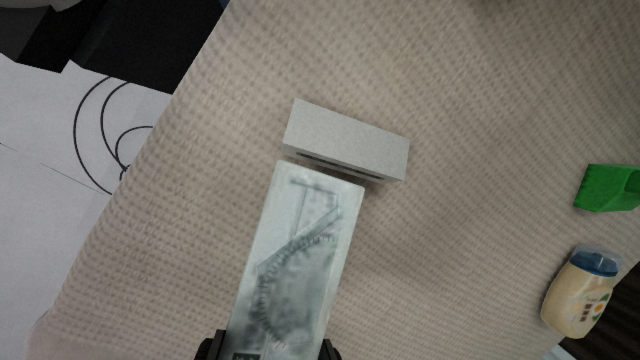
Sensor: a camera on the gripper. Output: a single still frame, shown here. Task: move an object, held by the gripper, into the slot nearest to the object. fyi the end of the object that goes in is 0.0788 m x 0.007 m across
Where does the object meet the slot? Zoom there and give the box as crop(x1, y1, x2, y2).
crop(110, 0, 470, 360)
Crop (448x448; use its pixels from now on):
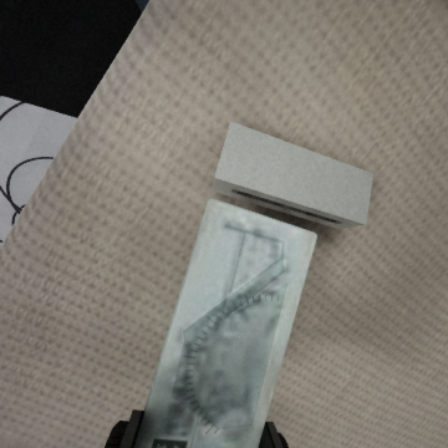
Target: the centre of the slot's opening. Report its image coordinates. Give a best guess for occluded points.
(289, 207)
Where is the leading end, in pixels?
(266, 216)
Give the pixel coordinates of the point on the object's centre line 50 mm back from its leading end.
(244, 289)
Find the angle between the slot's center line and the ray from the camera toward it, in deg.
73.5°
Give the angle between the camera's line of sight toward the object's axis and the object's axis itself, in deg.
83.4°
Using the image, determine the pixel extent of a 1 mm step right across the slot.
1.3
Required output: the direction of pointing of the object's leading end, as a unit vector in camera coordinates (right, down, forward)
[0.29, -0.95, 0.08]
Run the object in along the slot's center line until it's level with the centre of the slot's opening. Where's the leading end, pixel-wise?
(271, 196)
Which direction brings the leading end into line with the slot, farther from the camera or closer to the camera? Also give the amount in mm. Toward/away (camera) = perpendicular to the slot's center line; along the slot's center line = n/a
Unclear from this view: probably between 12 mm farther and 26 mm farther. I'd look again from closer, or from another side.
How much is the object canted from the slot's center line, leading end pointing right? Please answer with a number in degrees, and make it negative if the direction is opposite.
4.0
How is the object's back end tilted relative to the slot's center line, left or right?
left
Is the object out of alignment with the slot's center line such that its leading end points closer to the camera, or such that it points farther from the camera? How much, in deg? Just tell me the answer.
closer, 6.5°
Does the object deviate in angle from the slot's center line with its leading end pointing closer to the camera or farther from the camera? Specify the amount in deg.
closer, 6.5°
